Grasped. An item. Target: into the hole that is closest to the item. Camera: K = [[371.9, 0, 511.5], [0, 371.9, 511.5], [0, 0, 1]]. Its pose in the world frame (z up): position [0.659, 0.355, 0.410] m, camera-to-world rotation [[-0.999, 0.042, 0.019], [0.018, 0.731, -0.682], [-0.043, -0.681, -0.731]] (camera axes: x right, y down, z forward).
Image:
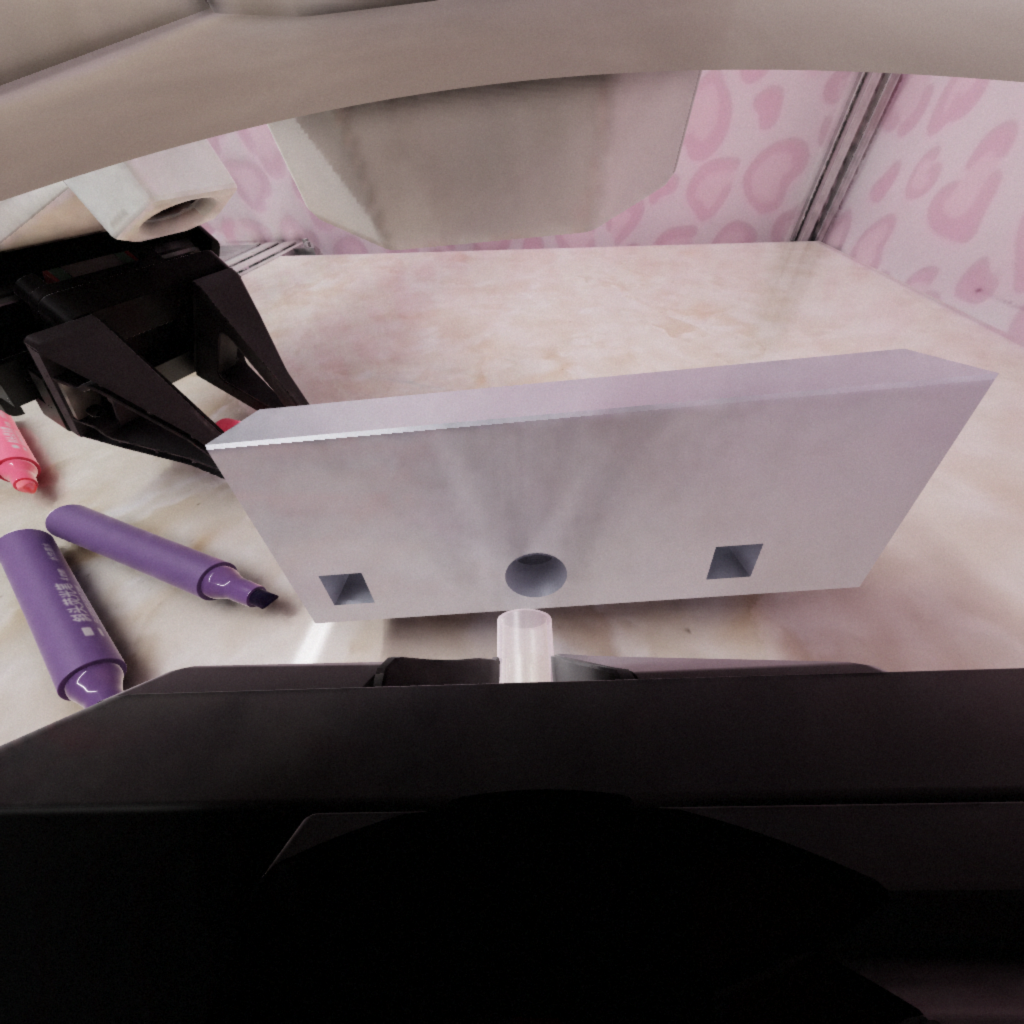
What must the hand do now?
Tilt the item's tail end 16 degrees towards the camera, pivoting on its leading end. Move the item 4 mm right and 12 mm towards the camera. Then push it straight in.
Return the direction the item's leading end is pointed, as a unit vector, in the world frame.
[-0.01, -1.00, 0.08]
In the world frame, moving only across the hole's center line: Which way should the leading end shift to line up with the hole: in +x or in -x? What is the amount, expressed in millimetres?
-x, 4 mm
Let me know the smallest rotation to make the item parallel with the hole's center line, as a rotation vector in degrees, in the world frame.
[16, 0, 1]
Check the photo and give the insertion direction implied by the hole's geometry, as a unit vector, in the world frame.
[0.00, -0.98, -0.20]
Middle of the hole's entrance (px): [536, 576]
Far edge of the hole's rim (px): [537, 597]
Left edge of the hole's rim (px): [505, 578]
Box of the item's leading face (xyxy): [497, 608, 551, 629]
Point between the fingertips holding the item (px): [526, 687]
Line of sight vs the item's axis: 68 degrees
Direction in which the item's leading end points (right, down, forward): [-0.01, -0.78, 0.62]
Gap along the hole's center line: 5 mm
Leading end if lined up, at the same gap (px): [537, 590]
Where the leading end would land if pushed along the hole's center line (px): [523, 605]
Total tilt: 16 degrees
